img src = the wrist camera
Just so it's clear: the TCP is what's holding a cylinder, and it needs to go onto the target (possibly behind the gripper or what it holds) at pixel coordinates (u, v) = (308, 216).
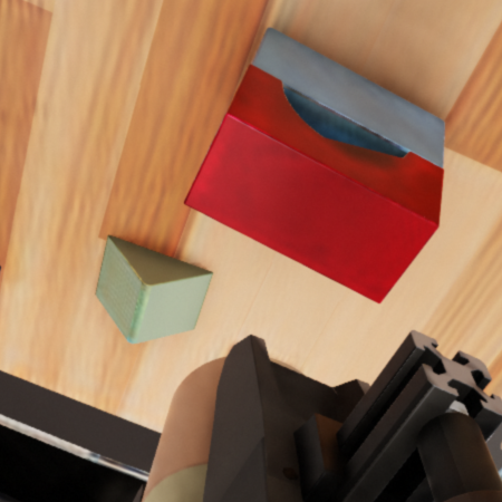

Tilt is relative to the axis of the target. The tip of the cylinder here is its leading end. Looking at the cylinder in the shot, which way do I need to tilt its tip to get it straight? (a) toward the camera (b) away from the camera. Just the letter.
a
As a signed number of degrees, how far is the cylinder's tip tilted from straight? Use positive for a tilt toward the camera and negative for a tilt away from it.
-9°
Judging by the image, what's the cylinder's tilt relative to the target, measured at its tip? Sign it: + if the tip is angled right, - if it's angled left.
-3°
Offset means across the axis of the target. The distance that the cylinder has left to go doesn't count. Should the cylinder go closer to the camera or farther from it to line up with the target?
Farther
